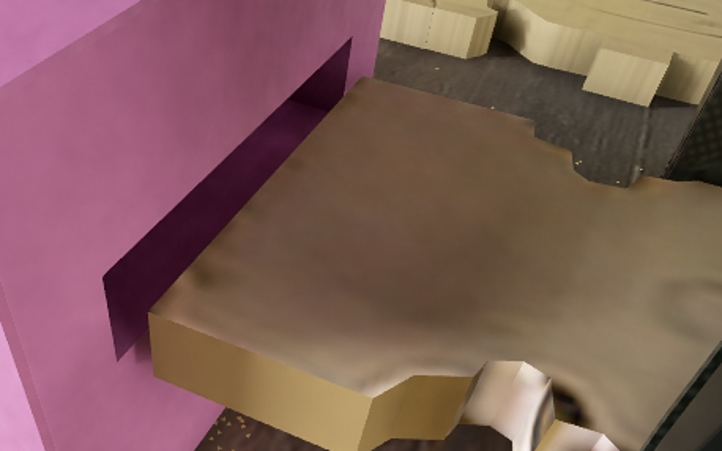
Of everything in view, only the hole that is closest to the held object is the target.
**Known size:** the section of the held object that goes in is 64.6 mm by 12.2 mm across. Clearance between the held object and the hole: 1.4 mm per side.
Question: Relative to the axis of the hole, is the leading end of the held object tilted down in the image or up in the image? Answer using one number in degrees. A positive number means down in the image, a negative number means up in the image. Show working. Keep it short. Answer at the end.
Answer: Leading end at (271, 204)
50 mm back along its center line: (623, 328)
If it were straight, that would be at (620, 335)
The difference has a component of 7.4 px up in the image
At about 8.11 px/mm, that's 7.4 / 8.11 = 0.9 mm
Its back end leans asin(0.9 / 50) = 1° that way, so its leading end points down in the image
Answer: 1

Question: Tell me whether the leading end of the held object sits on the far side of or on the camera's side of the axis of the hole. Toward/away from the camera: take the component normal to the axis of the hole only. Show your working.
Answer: Leading end at (271, 204), hole at (251, 176)
Gap along the axis ≈ 3.4 mm
Pushed straight in, it lands at (252, 196)
Its miss has a component of 7.6 px away from the camera
Scale that way ≈ 2.55 px/mm
Offset = 7.6 / 2.55 = 3.0 mm
Answer: Far side

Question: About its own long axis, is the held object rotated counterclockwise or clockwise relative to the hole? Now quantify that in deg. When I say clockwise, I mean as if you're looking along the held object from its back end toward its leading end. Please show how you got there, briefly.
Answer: Across its leading end, its midline runs from (269, 235) to (273, 170)
Matched to the hole, that would run from (269, 235) to (273, 170)
So it's rolled about 0°
Answer: 0°

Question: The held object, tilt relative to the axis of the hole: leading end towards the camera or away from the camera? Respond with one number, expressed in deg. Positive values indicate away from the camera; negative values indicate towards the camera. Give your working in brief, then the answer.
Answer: If it were straight, the held object would be seen about 70° from end-on
It's seen about 70° from end-on
Its back end leans 70 - 70 = 0°
Answer: 0

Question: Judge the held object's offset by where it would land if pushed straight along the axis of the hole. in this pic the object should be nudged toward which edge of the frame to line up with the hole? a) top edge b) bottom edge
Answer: a

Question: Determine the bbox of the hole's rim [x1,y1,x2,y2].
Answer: [102, 35, 352, 362]

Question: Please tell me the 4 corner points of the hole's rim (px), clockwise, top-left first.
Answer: (102, 276), (352, 35), (340, 116), (117, 362)

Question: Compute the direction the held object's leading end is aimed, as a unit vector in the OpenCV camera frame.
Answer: [-0.87, -0.37, 0.32]

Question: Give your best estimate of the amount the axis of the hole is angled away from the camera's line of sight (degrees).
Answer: 68°

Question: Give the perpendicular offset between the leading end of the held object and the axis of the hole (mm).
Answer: 4.1 mm
